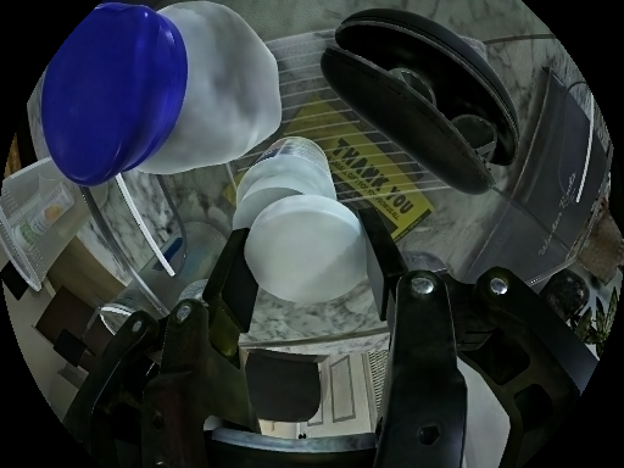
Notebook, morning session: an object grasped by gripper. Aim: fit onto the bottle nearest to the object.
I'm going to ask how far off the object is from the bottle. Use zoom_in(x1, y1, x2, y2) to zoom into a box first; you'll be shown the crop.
zoom_in(140, 90, 420, 370)
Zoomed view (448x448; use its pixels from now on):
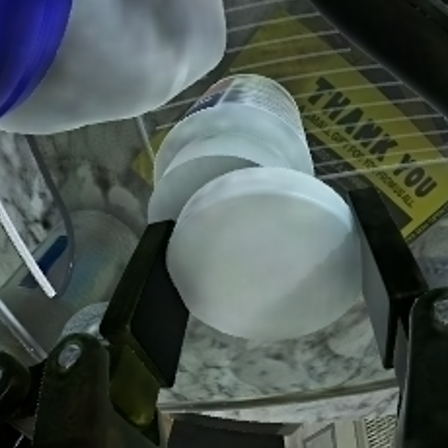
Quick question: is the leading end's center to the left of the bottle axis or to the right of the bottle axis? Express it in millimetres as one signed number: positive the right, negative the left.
+11.6
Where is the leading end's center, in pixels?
x=266, y=251
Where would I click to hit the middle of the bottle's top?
x=223, y=229
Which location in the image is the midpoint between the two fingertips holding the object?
x=265, y=231
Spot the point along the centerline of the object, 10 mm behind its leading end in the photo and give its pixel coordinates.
x=265, y=278
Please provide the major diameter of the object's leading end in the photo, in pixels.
184
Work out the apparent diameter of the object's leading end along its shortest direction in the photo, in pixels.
146
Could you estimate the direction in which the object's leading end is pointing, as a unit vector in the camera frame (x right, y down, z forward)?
[0.01, -0.58, 0.82]
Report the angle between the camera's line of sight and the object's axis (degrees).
39
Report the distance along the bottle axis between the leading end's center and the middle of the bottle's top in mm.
4.5 mm
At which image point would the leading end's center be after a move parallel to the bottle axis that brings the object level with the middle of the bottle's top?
x=267, y=240
